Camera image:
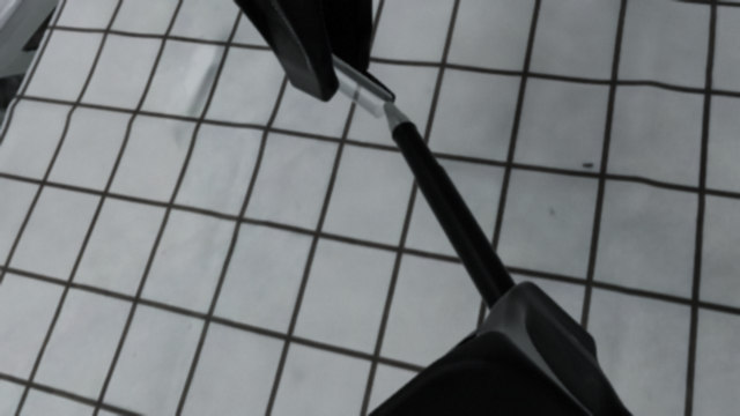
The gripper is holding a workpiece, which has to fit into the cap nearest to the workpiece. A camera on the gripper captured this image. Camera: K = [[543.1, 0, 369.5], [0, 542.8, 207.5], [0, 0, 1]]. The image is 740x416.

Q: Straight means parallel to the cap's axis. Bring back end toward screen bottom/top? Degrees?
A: Toward screen top, 16°

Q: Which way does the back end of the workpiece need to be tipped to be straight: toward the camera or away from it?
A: The back end needs to be tipped away from the camera.

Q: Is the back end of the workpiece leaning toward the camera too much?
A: Yes

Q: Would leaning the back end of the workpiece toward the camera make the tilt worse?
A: Yes

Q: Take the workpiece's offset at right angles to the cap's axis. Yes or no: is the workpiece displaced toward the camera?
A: Yes

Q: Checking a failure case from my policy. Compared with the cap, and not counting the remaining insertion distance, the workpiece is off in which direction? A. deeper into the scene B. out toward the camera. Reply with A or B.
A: B

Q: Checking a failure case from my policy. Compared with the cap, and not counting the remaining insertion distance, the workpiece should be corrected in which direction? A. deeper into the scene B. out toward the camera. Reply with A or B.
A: A

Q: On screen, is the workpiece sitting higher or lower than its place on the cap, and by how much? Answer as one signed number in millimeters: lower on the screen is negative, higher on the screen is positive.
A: +1 mm

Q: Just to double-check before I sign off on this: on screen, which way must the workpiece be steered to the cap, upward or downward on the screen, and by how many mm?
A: Downward, 1 mm

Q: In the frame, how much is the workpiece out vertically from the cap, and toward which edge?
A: 1 mm, toward the top edge
